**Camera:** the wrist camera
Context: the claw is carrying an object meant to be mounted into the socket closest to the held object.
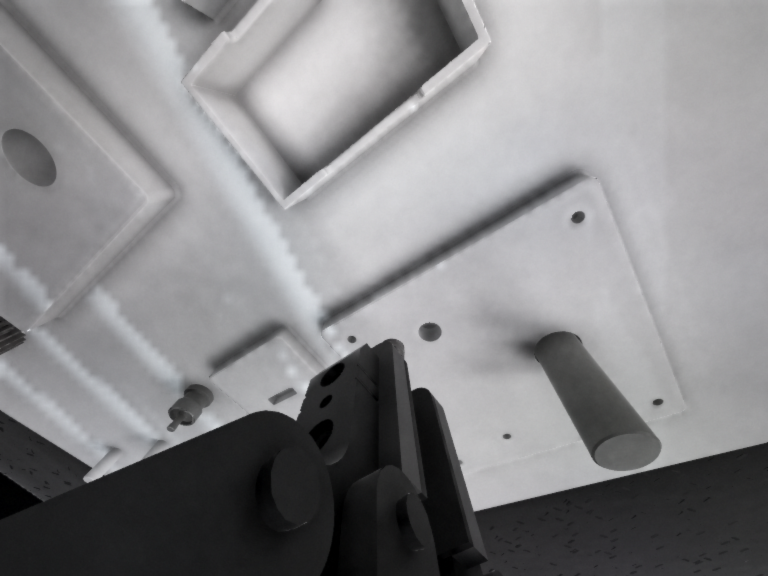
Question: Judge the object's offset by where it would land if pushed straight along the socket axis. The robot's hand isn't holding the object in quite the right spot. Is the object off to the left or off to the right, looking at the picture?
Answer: It's off to the left.
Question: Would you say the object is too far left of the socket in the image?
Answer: Yes
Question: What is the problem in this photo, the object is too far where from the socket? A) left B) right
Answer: A
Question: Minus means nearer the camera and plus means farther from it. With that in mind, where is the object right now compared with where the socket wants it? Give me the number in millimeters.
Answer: -7 mm
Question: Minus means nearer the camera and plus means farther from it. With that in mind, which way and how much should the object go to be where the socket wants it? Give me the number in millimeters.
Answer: +7 mm
